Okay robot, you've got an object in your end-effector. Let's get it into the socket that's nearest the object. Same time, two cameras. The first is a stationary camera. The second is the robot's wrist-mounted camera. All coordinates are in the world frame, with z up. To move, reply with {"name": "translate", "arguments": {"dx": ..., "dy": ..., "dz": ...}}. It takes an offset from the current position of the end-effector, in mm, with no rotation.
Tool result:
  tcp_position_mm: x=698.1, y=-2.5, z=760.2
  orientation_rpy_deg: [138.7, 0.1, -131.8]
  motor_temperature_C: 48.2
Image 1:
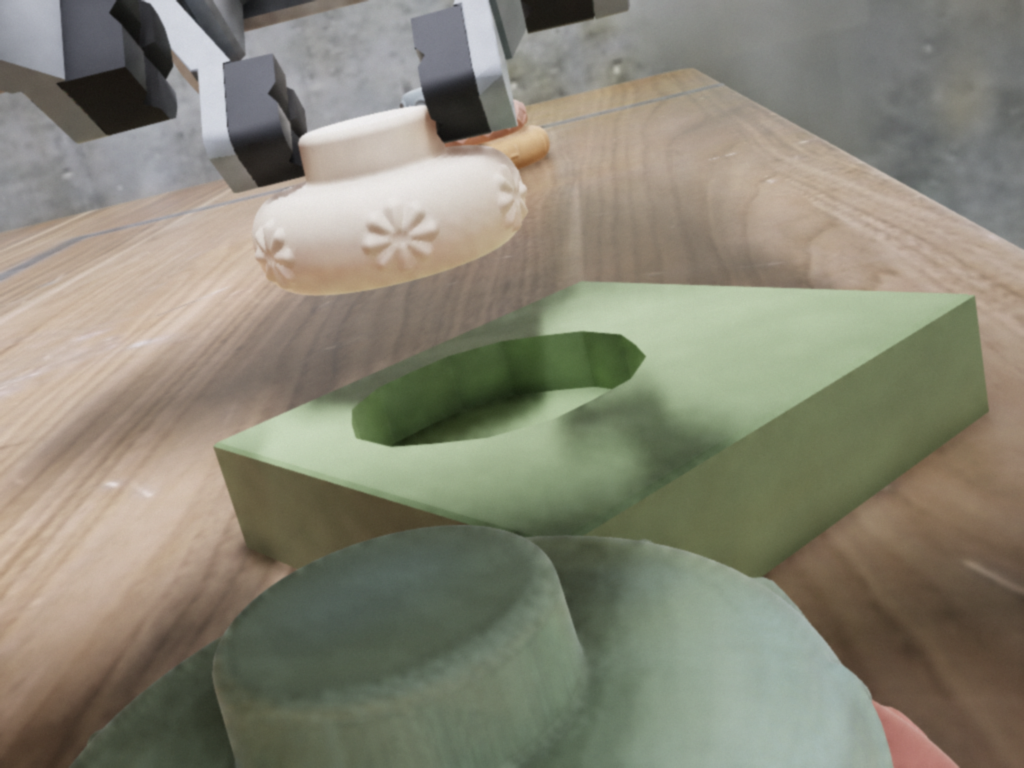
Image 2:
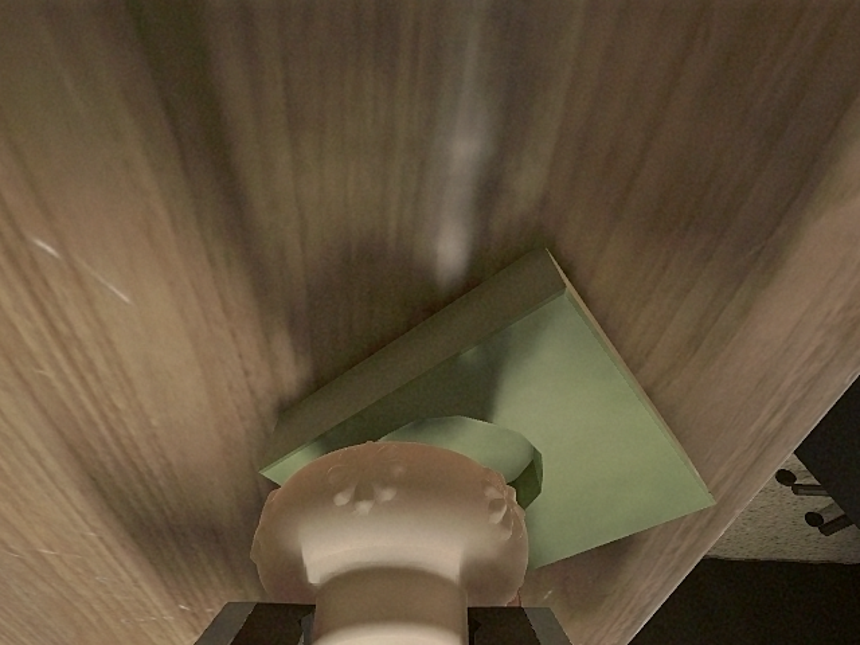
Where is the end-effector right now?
x=698.1, y=-2.5, z=760.2
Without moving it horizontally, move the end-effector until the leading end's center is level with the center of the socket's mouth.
{"name": "translate", "arguments": {"dx": 0.0, "dy": 0.0, "dz": -21.3}}
